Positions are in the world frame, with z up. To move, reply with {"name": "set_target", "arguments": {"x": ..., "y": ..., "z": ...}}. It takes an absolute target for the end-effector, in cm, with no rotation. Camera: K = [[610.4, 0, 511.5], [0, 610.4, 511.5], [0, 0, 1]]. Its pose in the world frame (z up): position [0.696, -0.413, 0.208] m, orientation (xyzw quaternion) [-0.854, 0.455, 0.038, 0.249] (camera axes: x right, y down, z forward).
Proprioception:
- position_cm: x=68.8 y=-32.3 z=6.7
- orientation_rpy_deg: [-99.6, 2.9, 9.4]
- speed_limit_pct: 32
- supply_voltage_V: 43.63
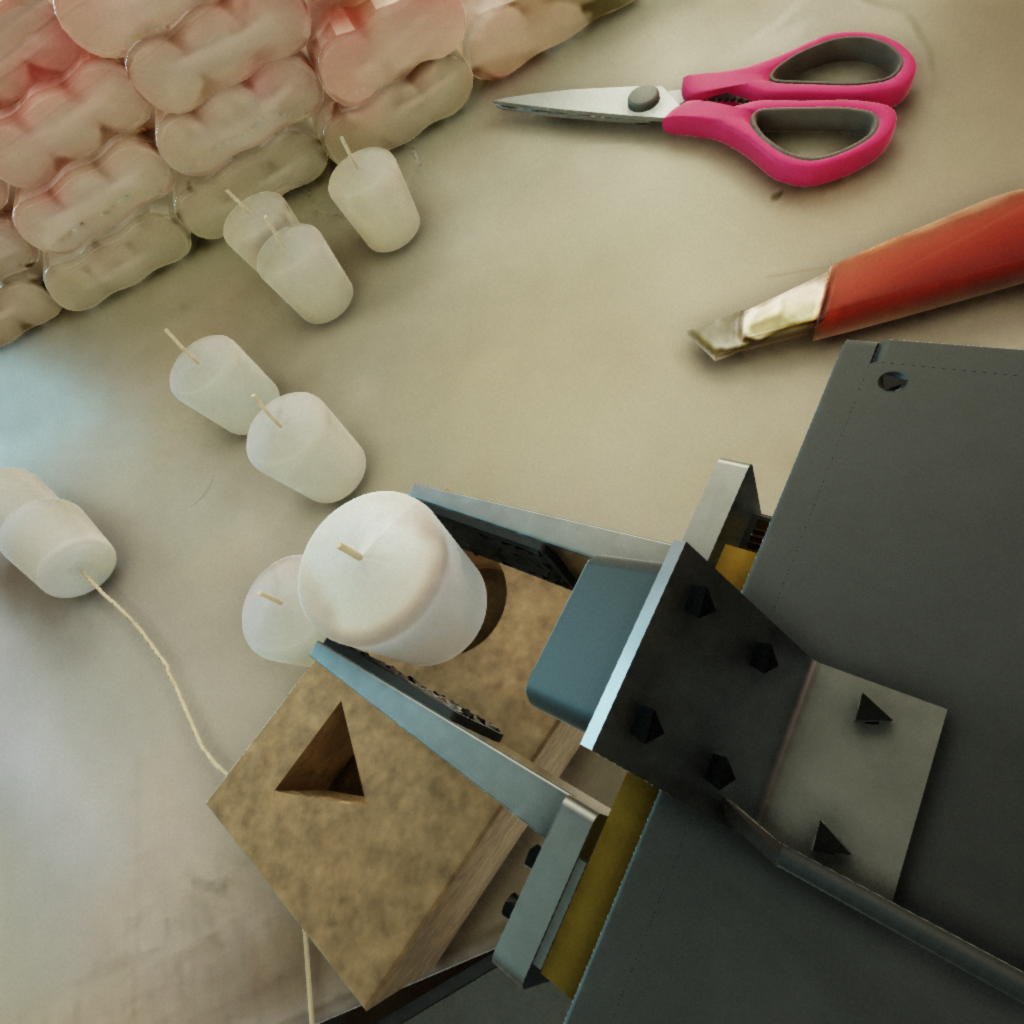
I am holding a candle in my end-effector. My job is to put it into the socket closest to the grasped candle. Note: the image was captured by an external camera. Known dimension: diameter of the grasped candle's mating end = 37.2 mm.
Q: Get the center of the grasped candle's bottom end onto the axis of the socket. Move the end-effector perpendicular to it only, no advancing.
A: {"name": "set_target", "arguments": {"x": 69.3, "y": -31.5, "z": 6.7}}
